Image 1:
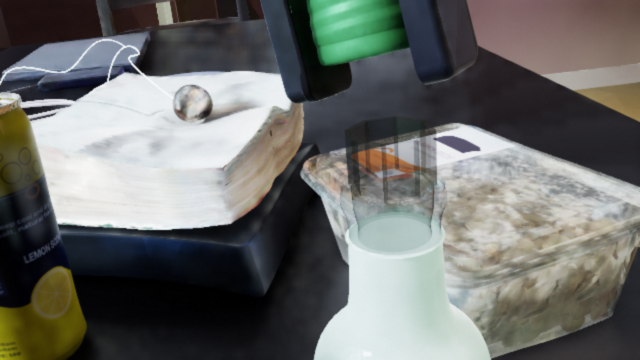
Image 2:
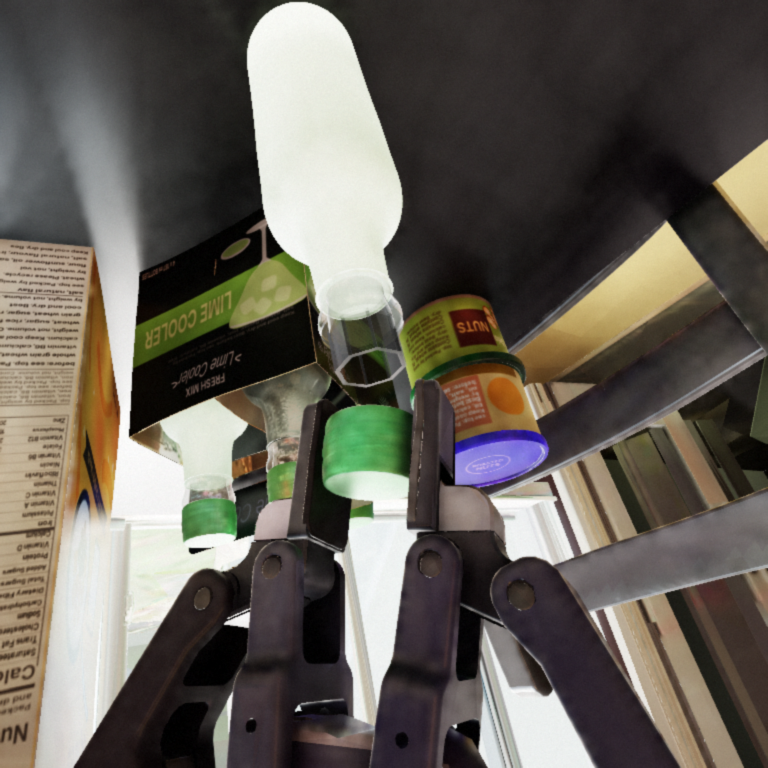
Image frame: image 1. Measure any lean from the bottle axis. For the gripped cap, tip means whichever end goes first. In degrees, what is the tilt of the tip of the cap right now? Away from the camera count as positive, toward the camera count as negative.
-9.3°
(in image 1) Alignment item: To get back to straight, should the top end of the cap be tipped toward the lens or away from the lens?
The top end should be tipped 9.3° toward the lens.
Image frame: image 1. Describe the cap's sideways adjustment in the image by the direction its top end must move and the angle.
Right, 8.7°
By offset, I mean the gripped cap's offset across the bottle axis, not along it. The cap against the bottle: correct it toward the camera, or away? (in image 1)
toward the camera
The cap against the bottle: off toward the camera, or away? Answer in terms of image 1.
away
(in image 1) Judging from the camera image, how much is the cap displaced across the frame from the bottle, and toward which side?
2.1 mm toward the left
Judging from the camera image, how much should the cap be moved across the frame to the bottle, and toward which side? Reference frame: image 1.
2.1 mm toward the right
